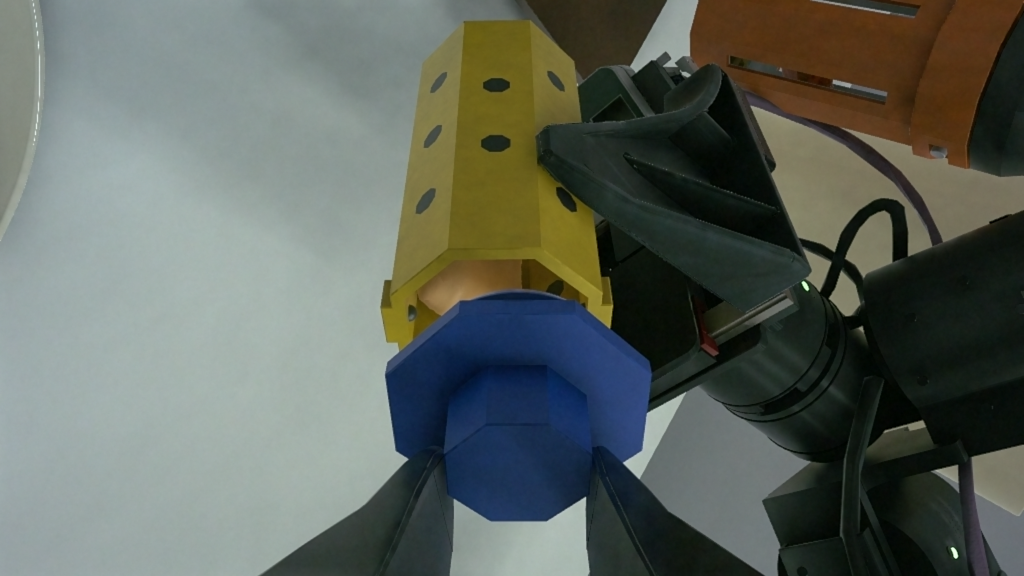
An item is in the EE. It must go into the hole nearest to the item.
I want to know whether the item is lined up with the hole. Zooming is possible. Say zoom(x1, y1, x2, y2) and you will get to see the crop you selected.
zoom(320, 16, 880, 576)
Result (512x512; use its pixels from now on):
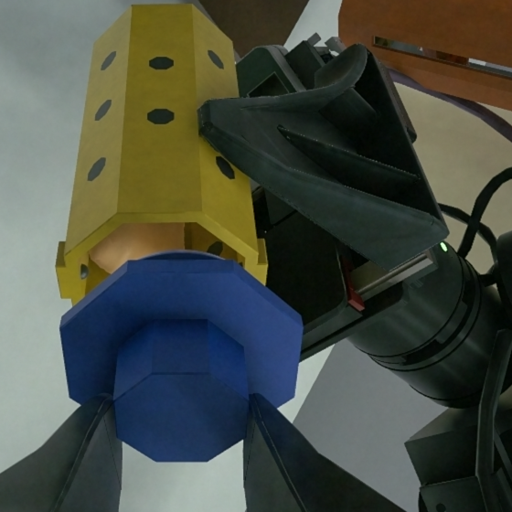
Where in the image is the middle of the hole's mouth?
(161, 282)
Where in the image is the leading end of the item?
(181, 314)
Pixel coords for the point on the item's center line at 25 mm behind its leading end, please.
(181, 403)
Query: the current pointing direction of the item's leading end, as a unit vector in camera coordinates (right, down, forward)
[0.01, -0.59, 0.81]
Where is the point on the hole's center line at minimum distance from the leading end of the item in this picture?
(161, 350)
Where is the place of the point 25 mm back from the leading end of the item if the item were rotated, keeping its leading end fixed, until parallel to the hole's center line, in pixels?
(183, 417)
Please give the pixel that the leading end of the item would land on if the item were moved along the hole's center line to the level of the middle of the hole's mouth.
(180, 245)
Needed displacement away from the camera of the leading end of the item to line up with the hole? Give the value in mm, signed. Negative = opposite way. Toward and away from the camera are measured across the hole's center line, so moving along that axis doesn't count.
+12.5
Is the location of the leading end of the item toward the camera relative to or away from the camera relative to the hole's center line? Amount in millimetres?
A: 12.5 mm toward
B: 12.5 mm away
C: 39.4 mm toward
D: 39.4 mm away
A
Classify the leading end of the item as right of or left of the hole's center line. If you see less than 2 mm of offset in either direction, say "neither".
right
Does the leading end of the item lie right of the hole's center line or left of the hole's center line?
right
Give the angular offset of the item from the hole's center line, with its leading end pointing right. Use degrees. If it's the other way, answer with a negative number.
+0.9
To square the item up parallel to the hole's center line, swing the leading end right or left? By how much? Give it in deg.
left, 0.9°
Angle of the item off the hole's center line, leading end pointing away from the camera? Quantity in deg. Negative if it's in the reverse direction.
+9.2
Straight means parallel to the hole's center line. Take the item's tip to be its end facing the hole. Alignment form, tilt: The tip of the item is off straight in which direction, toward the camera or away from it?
The tip is off straight by 9.2° away from the camera.
